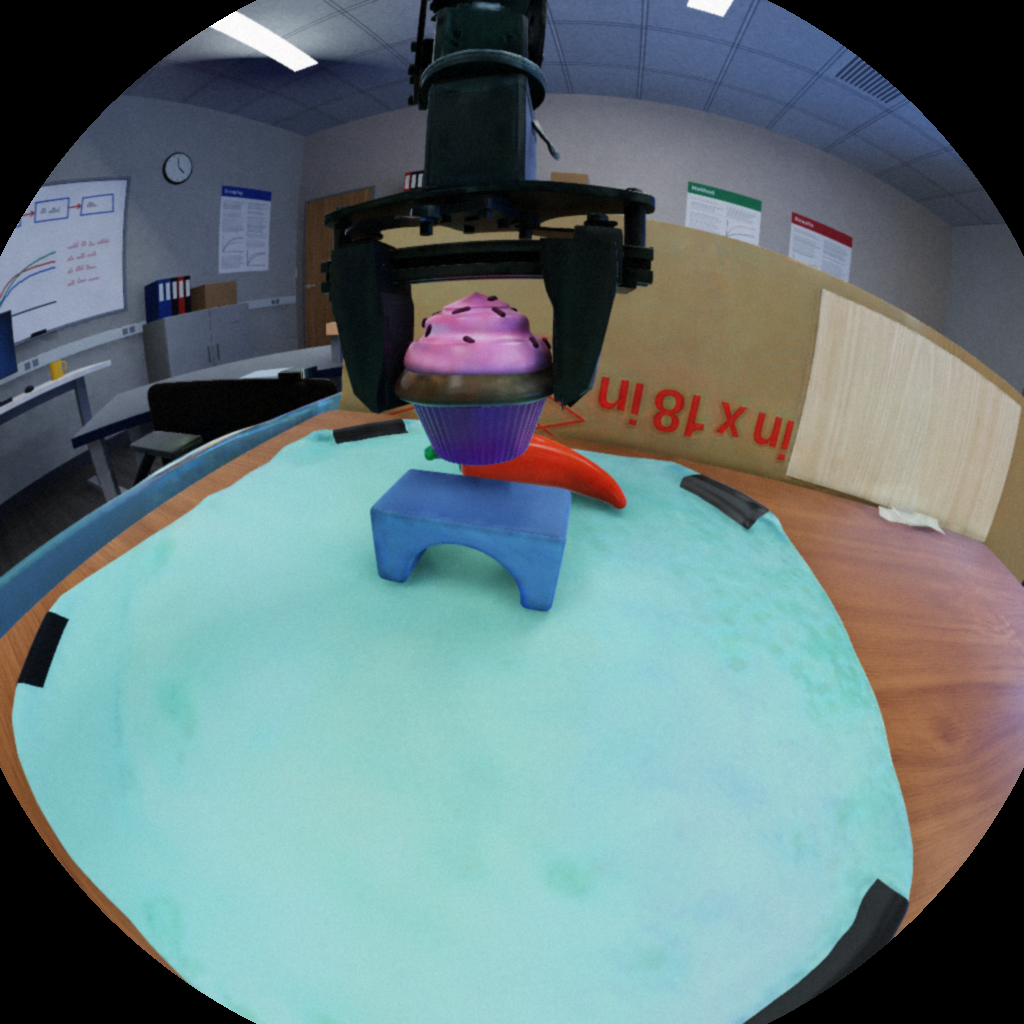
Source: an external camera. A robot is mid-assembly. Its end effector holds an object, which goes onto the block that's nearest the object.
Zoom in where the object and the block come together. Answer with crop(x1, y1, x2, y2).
crop(340, 230, 680, 570)
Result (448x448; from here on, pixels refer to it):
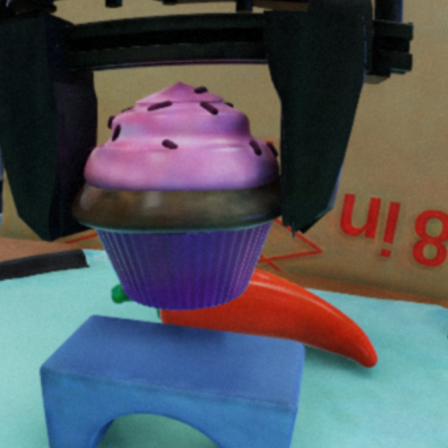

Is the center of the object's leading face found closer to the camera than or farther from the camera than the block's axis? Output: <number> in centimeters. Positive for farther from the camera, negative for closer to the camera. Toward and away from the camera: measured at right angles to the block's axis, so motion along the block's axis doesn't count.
1.5

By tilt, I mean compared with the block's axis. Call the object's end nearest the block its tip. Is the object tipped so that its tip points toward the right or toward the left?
Its tip points toward the right.

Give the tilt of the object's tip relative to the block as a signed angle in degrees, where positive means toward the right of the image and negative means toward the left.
+4.3°

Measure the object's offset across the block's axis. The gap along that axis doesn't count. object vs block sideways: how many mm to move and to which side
1 mm, left

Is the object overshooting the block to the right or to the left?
right
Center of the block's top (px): (179, 350)
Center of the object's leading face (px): (186, 288)
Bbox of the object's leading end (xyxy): [124, 268, 248, 313]
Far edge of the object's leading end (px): (186, 268)
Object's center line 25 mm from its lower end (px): (182, 190)
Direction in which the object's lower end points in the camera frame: [0.00, 0.86, 0.51]
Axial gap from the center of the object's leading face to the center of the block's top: 1.0 cm
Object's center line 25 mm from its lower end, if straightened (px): (190, 190)
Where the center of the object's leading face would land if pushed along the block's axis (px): (184, 323)
